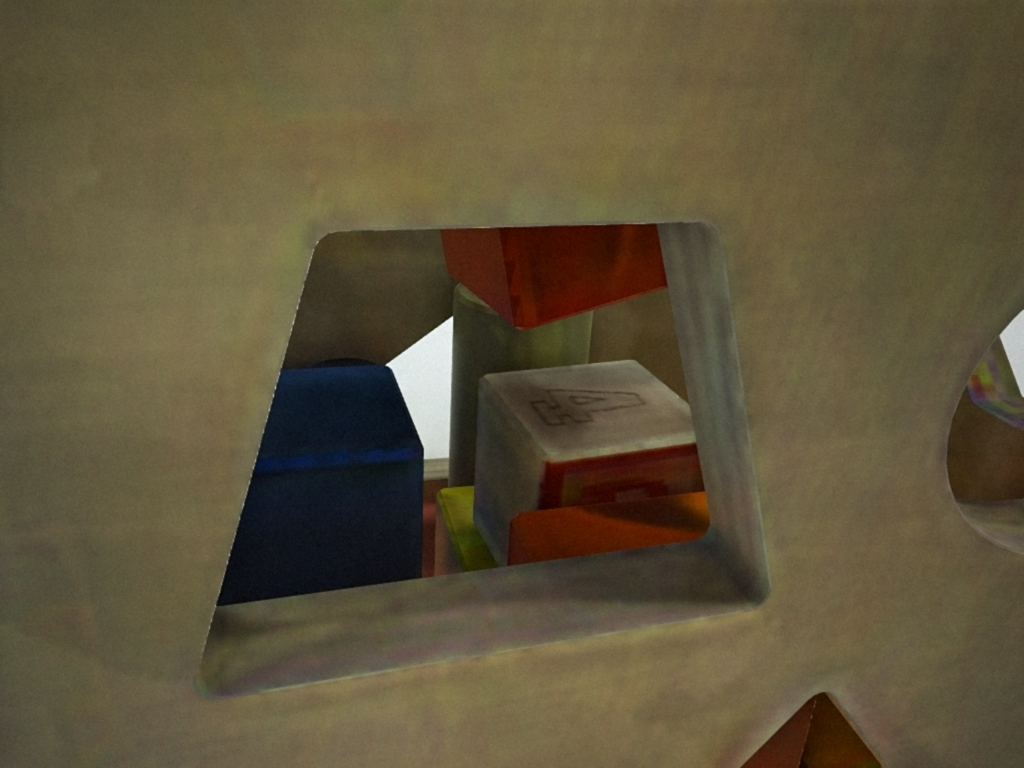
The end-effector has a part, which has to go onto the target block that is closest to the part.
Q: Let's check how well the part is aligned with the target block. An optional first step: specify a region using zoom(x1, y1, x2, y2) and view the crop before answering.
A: zoom(260, 80, 690, 510)
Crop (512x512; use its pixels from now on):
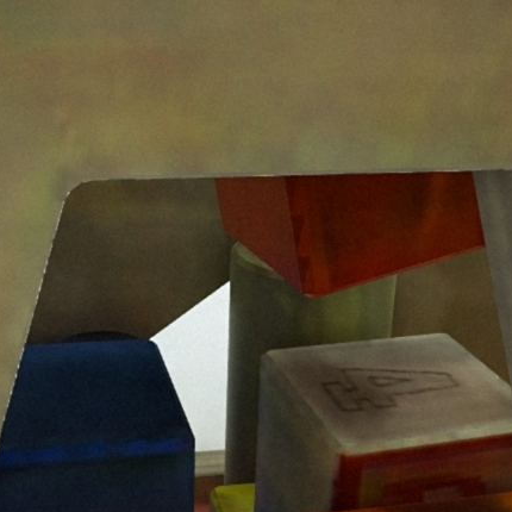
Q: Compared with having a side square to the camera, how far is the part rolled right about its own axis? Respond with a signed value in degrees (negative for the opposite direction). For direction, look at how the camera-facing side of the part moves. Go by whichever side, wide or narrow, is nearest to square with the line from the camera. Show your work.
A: Across its leading end, its midline runs from (260, 264) to (471, 203)
Square to the camera, that would run from (253, 248) to (487, 217)
So it's rolled about 24° right
Final answer: 24
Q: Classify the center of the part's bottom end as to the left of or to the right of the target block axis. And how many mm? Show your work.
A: Leading end at (369, 233), target block at (361, 387)
Gap along the axis ≈ 19.7 mm
Pushed straight on, it lands at (357, 377)
Its miss has a component of 5.2 px left
Scale that way ≈ 7.71 px/mm
Offset = 5.2 / 7.71 = 0.7 mm
Final answer: 0.7 mm left
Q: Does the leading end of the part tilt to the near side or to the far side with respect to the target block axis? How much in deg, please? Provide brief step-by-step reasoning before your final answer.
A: Leading end at (369, 233)
10 mm back along its center line: (360, 154)
If it were straight, that would be at (376, 152)
The difference has a component of 1.2 px to the near side
At about 1.89 px/mm, that's 1.2 / 1.89 = 0.6 mm
Its upper end leans asin(0.6 / 10) = 3° that way, so its leading end points to the far side
Final answer: 3° to the far side
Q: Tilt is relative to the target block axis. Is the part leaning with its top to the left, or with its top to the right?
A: Top to the left
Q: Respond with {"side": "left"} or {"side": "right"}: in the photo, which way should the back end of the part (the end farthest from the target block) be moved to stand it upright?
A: {"side": "right"}
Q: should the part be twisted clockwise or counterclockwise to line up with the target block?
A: clockwise
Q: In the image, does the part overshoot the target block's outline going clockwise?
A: No.
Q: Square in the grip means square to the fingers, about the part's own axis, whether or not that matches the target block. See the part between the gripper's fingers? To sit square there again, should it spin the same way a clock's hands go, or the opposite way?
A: It should spin the same way as a clock's hands, by 9°.
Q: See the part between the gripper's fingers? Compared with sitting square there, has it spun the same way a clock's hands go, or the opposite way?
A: It has spun the opposite way to a clock's hands, by 9°.
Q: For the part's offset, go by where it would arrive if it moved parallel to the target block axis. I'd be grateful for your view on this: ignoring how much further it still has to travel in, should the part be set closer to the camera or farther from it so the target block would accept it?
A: closer
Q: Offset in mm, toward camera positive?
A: -2.8 mm
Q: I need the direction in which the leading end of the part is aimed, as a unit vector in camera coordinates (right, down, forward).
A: [0.14, 0.88, 0.45]
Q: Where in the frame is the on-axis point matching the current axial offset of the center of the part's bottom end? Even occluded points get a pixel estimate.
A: (374, 240)
